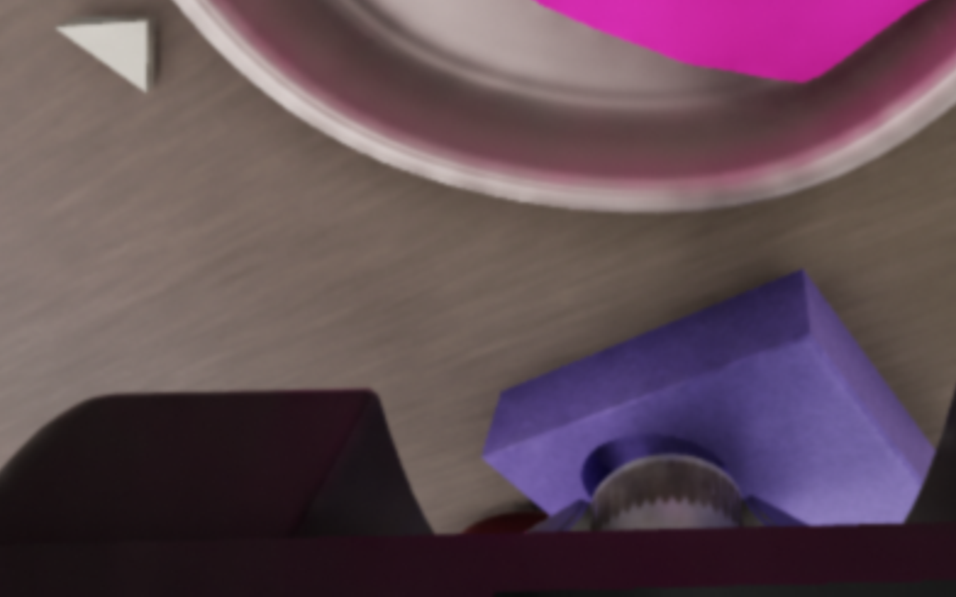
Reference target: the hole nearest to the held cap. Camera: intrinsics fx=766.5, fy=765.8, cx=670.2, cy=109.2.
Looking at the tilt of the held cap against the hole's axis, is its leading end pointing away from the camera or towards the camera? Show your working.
If it were straight, the held cap would be seen about 59° from end-on
It's seen about 50° from end-on
Its back end leans 59 - 50 = 9° towards the camera, so its leading end points away from the camera
=> away

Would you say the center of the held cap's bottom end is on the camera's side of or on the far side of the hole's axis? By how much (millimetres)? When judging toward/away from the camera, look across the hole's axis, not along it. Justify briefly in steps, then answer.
Leading end at x=666, y=511, hole at x=656, y=482
Gap along the axis ≈ 5.9 mm
Pushed straight in, it lands at x=668, y=482
Its miss has a component of 0.5 px towards the camera
Scale that way ≈ 2.92 px/mm
Offset = 0.5 / 2.92 = 0.2 mm
=> 0.2 mm to the camera's side

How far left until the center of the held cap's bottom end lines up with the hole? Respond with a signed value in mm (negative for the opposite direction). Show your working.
Leading end at x=666, y=511, hole at x=656, y=482
Gap along the axis ≈ 5.9 mm
Pushed straight in, it lands at x=668, y=482
Its miss has a component of 12.4 px right
Scale that way ≈ 4.92 px/mm
Offset = 12.4 / 4.92 = 2.5 mm
=> 2.5

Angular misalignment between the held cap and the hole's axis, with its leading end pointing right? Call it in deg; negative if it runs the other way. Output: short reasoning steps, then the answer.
Leading end at x=666, y=511
10 mm back along its center line: x=668, y=557
If it were straight, that would be at x=663, y=563
The difference has a component of 5.1 px right
At about 5.41 px/mm, that's 5.1 / 5.41 = 0.9 mm
Its back end leans asin(0.9 / 10) = 5° that way, so its leading end points left
=> -5
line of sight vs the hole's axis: 58 deg
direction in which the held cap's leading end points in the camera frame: [-0.04, -0.38, 0.93]
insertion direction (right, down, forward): [0.06, -0.52, 0.85]
